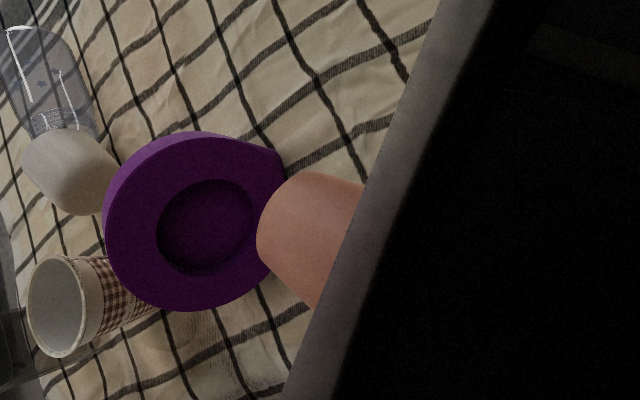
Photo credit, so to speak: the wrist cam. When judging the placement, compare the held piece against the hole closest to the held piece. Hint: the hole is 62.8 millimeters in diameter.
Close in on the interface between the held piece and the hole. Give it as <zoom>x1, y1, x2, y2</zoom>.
<zoom>60, 30, 400, 370</zoom>
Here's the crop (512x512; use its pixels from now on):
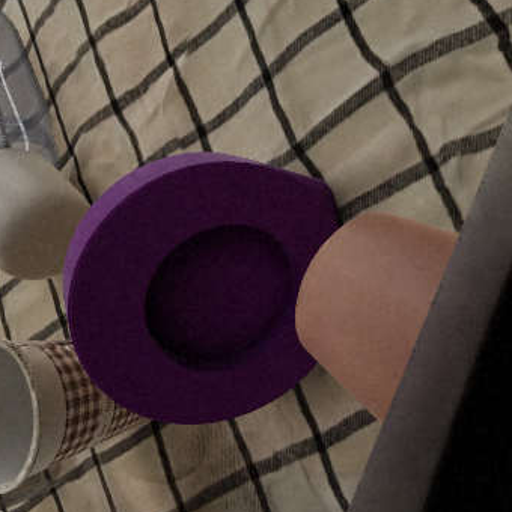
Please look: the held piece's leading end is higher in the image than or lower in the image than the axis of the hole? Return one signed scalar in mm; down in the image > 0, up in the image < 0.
-12.9
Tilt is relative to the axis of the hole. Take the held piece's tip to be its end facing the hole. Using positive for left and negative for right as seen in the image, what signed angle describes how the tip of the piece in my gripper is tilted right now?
14.0°
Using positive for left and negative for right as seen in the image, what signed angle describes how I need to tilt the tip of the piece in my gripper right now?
-14.0°
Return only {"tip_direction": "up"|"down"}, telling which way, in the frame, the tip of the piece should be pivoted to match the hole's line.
{"tip_direction": "down"}
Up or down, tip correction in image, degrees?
Down 9.2°
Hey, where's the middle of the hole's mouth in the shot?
(229, 300)
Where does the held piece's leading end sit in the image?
(355, 284)
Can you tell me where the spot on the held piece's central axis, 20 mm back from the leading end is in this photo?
(395, 308)
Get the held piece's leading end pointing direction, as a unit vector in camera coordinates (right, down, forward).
[-0.73, -0.37, 0.57]
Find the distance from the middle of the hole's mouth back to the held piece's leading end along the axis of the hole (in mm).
41.0 mm
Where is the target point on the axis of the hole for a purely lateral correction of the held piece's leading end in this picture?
(266, 341)
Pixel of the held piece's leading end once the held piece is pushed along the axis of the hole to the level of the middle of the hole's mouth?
(308, 254)
